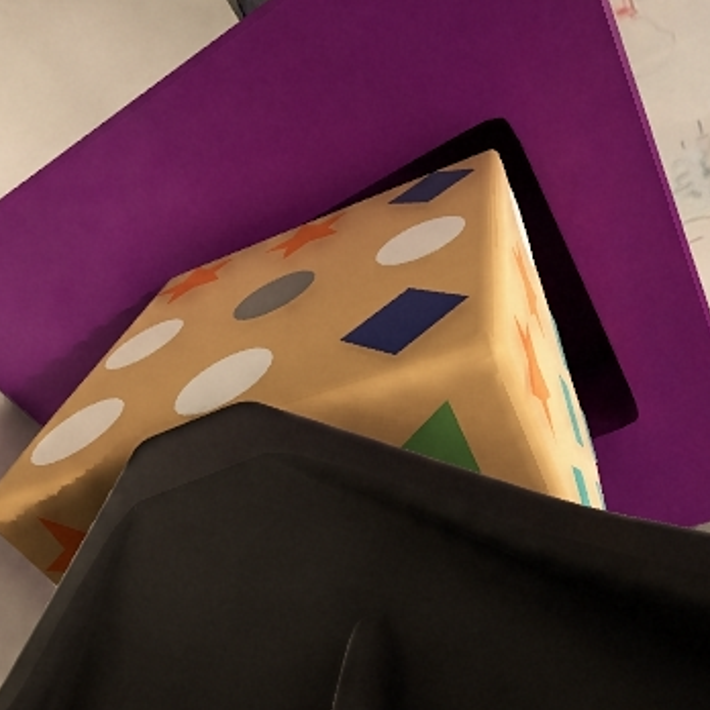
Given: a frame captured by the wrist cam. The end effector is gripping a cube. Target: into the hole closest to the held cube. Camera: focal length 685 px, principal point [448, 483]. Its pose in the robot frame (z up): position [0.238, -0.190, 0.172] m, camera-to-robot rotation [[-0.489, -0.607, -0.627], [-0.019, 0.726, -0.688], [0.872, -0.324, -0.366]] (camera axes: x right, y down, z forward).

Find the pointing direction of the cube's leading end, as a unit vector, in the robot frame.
[-0.10, -0.99, -0.04]
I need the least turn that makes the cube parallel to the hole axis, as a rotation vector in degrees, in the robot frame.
[-2, 0, 1]
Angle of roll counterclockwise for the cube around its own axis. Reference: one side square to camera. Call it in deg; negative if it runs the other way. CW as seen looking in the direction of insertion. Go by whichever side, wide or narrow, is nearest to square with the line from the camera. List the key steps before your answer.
Across its leading end, its midline runs from [259, 411] to [550, 315]
Square to the camera, that would run from [235, 334] to [549, 395]
So it's rolled about 33° counterclockwise
So: +33
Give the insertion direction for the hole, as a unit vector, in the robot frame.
[-0.09, -1.00, 0.00]
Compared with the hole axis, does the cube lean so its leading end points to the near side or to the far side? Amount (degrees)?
Far side, 2°
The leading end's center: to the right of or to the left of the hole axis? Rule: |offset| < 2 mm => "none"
Left
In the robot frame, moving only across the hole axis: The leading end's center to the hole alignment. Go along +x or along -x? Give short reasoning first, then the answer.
Move right ≈ 5.1 mm, along [-0.64, 0.06, 0.76]
Move to the far side ≈ -1.0 mm, along [-0.76, 0.07, -0.65]
x: 5.1 × -0.64 + -1.0 × -0.76 = -2.5 mm
So: -x
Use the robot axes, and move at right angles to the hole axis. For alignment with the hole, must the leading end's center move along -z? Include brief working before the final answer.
Move right ≈ 5.1 mm, along [-0.64, 0.06, 0.76]
Move to the far side ≈ -1.0 mm, along [-0.76, 0.07, -0.65]
z: 5.1 × 0.76 + -1.0 × -0.65 = 4.5 mm
So: No
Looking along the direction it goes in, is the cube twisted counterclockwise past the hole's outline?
No.
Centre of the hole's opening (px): [426, 359]
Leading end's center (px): [396, 366]
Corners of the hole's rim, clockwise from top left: [185, 291], [505, 107], [644, 420], [376, 517]
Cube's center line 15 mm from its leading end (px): [387, 413]
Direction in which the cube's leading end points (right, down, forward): [0.03, -0.65, 0.76]
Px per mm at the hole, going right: 5.5
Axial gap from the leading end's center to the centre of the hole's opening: 2.7 mm
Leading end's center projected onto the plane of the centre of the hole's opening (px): [397, 358]
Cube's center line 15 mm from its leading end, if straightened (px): [385, 416]
